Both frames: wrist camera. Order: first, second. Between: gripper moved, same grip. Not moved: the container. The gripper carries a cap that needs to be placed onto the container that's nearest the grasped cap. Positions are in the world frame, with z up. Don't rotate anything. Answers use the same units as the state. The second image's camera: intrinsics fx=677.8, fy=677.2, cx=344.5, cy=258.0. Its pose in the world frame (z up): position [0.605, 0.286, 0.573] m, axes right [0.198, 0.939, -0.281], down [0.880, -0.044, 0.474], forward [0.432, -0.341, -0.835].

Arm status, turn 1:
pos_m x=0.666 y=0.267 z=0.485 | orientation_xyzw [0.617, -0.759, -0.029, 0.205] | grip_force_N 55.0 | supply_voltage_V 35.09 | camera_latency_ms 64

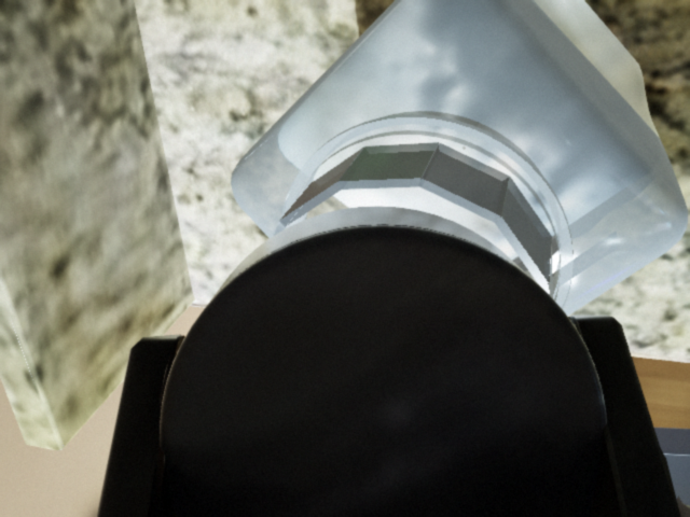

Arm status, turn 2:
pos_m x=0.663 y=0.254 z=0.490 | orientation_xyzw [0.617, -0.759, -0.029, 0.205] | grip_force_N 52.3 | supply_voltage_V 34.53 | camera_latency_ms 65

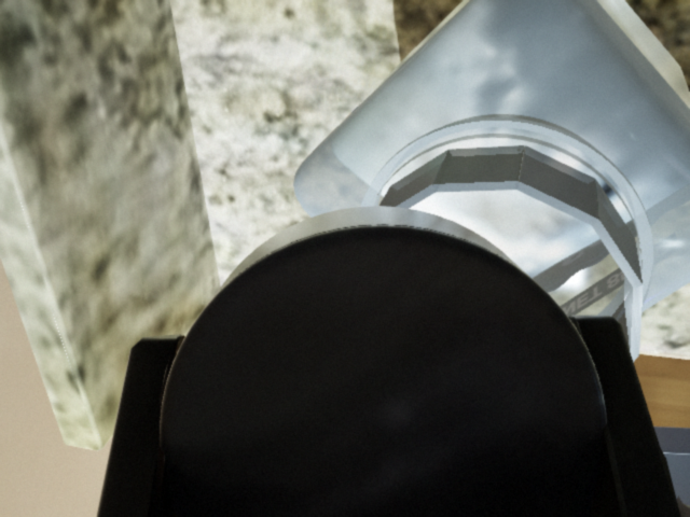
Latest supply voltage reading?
34.53 V

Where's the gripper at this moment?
x=0.663 y=0.254 z=0.490

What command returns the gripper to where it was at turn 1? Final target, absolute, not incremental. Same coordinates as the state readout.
x=0.666 y=0.267 z=0.485
